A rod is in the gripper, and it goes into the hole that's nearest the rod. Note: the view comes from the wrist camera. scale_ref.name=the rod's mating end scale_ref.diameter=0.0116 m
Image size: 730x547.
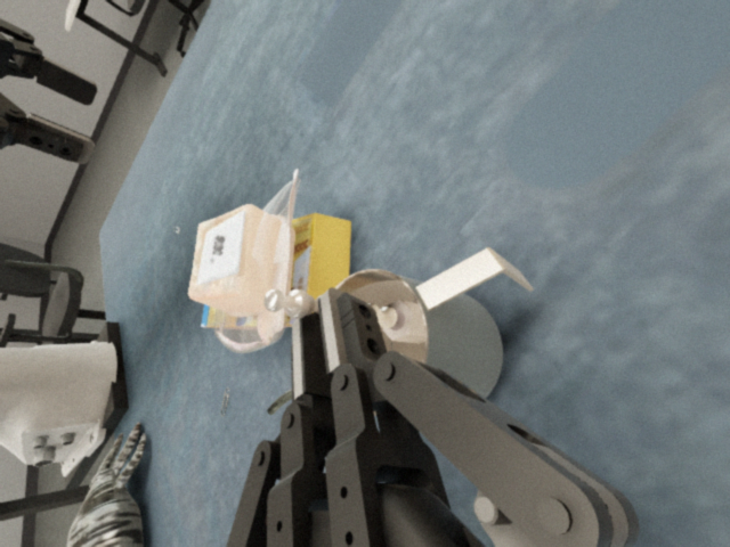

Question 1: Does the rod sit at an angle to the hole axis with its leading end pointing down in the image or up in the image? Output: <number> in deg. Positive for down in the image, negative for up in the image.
-1

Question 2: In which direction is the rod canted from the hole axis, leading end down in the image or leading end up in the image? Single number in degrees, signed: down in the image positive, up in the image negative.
-1

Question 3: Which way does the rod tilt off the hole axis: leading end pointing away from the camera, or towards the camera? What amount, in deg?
Away, 2 deg

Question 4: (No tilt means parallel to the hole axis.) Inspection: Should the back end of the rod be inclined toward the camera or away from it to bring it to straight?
The back end should be inclined 2° away from the camera.

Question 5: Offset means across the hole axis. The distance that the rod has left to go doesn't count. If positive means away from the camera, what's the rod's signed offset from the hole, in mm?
-4.1 mm

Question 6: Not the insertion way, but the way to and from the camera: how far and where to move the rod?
4.1 mm farther from the camera
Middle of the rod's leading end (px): (389, 317)
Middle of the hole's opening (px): (395, 319)
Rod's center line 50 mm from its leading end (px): (325, 307)
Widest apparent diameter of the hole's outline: 22 px
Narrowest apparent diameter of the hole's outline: 18 px
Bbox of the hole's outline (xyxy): [387, 309, 404, 330]
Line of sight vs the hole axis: 34 deg
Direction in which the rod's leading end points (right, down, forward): [0.61, 0.18, 0.77]
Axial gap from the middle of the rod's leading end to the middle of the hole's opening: 12.9 mm
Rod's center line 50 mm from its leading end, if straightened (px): (323, 304)
